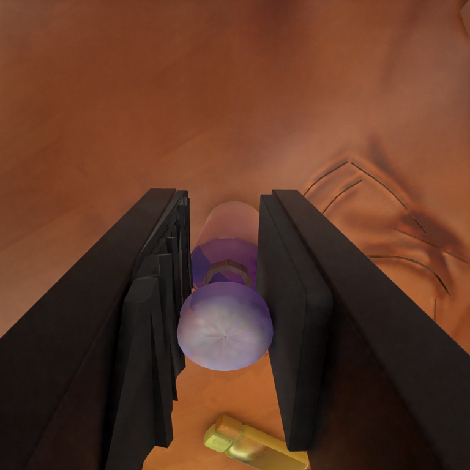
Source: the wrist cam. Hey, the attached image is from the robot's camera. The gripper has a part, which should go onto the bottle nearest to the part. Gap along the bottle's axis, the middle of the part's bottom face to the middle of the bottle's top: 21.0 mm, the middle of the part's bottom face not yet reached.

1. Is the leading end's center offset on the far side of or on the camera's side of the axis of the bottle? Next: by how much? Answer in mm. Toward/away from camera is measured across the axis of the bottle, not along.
camera's side, 5.8 mm

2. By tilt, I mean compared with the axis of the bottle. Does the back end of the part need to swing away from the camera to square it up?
Yes

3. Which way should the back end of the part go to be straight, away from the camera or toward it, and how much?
Away from the camera, 4 degrees.

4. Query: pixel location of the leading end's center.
(225, 315)

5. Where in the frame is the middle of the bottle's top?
(227, 287)

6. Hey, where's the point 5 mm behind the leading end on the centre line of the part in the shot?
(225, 329)

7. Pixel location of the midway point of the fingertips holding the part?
(224, 243)

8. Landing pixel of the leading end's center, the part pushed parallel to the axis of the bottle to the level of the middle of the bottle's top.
(231, 268)
